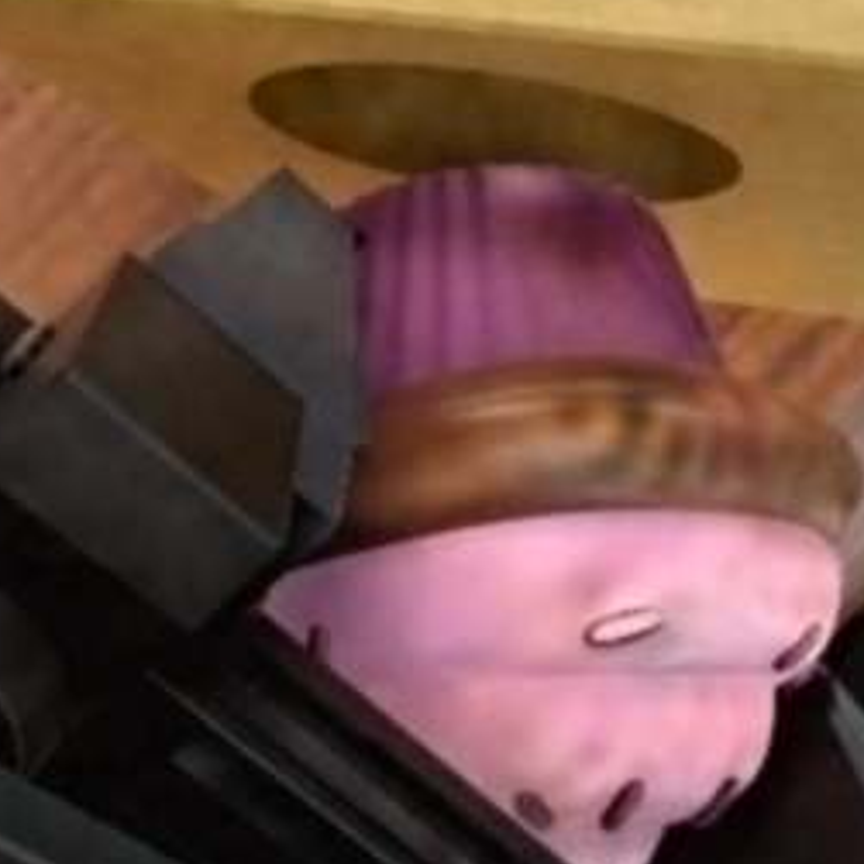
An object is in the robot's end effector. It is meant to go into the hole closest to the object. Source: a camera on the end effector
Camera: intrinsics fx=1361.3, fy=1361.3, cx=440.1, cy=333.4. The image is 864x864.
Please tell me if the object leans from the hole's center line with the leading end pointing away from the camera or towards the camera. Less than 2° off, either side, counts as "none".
away
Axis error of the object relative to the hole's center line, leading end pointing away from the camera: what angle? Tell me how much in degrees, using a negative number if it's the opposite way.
16.6
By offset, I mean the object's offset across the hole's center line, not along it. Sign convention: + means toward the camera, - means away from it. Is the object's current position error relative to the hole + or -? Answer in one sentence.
The error is -.
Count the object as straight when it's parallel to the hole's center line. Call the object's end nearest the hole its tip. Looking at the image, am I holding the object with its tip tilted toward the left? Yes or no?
Yes
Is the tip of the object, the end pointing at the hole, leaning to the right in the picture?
No
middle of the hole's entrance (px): (492, 144)
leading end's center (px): (479, 244)
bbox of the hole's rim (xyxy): [246, 63, 741, 204]
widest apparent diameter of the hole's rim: 502 px
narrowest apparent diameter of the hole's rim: 119 px
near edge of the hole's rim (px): (503, 73)
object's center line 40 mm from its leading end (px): (526, 731)
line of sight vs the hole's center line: 76.6°
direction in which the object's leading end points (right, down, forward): [-0.08, -0.93, 0.37]
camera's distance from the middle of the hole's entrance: 11.1 cm
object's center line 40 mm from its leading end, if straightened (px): (403, 719)
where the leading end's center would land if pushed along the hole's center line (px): (492, 162)
